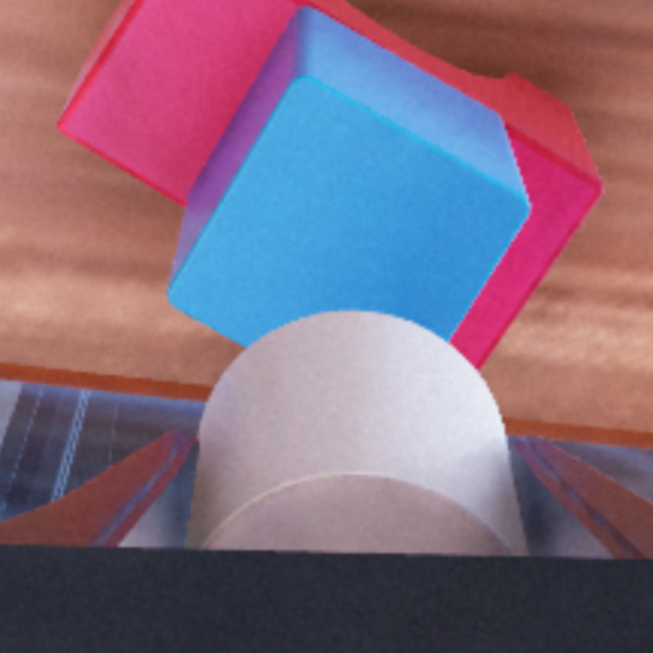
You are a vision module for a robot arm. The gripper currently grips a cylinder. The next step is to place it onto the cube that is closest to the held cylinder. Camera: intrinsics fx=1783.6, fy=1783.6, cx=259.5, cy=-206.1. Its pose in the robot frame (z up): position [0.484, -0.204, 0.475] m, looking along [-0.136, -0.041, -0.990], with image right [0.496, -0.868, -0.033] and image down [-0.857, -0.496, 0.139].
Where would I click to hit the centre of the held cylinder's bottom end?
[351, 456]
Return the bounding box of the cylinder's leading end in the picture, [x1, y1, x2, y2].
[197, 308, 506, 600]
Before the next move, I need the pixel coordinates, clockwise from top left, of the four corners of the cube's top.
[298, 68], [537, 203], [393, 432], [159, 302]
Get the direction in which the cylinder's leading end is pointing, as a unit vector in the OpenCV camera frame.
[0.04, -0.13, 0.99]
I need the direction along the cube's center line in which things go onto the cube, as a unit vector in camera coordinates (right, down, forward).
[0.03, -0.14, 0.99]
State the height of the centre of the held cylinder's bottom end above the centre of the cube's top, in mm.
26
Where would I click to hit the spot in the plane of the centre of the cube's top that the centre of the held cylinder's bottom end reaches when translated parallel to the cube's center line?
[347, 335]
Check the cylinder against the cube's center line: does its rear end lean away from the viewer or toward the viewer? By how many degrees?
1° toward
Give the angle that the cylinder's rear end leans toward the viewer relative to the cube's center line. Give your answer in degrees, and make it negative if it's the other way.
1
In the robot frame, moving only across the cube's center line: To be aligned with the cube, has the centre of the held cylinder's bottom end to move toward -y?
No
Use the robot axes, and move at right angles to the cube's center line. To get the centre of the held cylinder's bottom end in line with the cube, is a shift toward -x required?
No
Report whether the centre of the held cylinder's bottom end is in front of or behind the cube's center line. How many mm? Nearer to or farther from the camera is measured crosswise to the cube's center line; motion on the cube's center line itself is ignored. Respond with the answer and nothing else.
9 mm behind
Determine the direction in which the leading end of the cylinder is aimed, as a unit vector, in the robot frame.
[-0.01, -0.01, -1.00]
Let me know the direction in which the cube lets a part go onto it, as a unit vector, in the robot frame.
[0.00, 0.00, -1.00]
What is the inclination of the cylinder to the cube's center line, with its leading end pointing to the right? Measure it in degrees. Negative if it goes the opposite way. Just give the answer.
0
